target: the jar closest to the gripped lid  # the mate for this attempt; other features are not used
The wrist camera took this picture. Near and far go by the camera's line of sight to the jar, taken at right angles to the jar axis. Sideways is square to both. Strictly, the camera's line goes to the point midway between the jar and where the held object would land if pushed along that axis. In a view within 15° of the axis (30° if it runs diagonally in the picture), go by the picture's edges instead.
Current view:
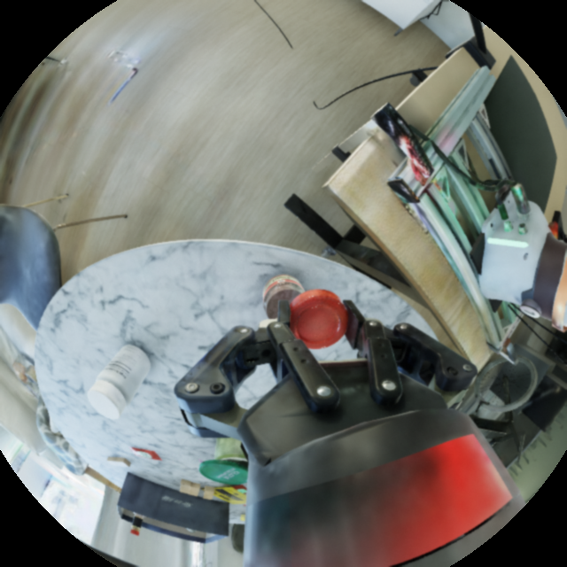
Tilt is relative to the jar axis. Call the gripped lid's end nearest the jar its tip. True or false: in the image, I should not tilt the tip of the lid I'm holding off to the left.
False
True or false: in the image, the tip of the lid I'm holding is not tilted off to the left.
True
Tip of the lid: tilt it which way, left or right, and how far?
8° to the left
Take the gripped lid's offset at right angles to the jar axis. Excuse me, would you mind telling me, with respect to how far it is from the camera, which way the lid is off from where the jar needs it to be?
Too near the camera
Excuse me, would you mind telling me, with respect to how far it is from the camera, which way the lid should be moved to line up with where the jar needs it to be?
Farther from the camera
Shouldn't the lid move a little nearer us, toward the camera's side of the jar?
No
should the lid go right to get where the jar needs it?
no
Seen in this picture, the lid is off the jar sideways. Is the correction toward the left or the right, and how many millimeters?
Toward the left, 19 mm
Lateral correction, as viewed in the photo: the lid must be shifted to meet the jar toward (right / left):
Left
